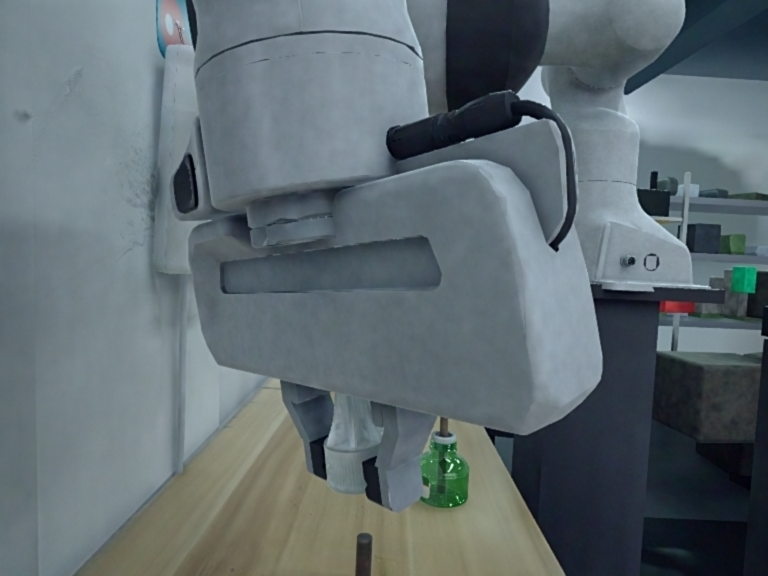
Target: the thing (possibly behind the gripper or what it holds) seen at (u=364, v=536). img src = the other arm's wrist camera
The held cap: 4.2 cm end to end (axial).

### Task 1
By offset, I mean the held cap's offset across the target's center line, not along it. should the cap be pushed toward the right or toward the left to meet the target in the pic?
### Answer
toward the right
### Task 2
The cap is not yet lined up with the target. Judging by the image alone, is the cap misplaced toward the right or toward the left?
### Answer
Toward the left
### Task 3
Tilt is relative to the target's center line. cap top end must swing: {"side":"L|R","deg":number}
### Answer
{"side":"R","deg":9}
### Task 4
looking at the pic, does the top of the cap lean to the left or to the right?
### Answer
left
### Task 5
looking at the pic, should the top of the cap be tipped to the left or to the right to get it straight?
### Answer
right
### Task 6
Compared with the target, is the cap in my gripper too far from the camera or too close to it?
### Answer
It's too close to the camera.
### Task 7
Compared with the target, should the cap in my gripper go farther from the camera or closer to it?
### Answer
It should go farther from the camera.
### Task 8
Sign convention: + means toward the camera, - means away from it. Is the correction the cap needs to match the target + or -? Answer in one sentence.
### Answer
The correction is -.
